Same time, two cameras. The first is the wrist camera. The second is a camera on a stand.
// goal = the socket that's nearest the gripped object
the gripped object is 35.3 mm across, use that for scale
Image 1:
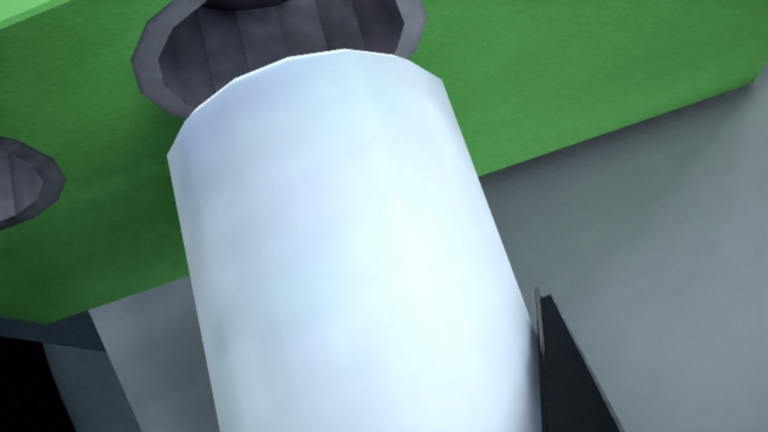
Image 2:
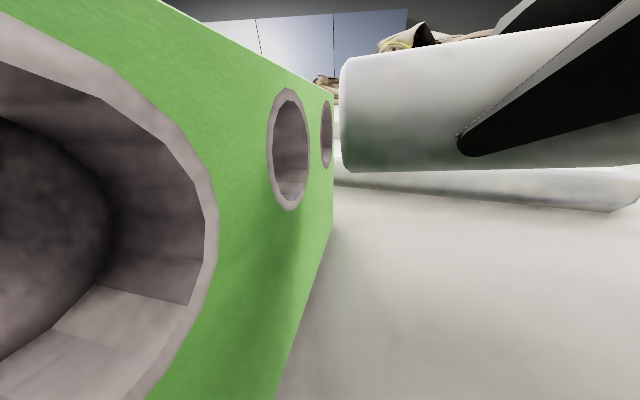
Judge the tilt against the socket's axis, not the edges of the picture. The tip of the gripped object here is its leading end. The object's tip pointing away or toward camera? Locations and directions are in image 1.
away
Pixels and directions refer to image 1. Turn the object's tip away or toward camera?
toward
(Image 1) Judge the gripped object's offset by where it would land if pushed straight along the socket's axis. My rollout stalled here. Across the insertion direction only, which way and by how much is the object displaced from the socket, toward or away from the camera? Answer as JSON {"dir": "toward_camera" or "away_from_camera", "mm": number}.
{"dir": "toward_camera", "mm": 11.4}
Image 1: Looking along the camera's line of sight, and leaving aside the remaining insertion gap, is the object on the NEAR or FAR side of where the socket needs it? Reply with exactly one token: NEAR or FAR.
NEAR
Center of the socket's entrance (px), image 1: (285, 54)
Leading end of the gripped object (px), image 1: (309, 128)
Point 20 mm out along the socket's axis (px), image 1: (317, 174)
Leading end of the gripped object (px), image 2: (344, 121)
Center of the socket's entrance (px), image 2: (294, 153)
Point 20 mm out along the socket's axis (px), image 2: (346, 155)
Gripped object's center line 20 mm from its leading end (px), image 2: (405, 116)
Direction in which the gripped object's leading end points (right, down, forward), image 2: [-0.97, -0.01, 0.22]
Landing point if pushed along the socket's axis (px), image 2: (295, 122)
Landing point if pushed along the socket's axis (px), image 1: (277, 8)
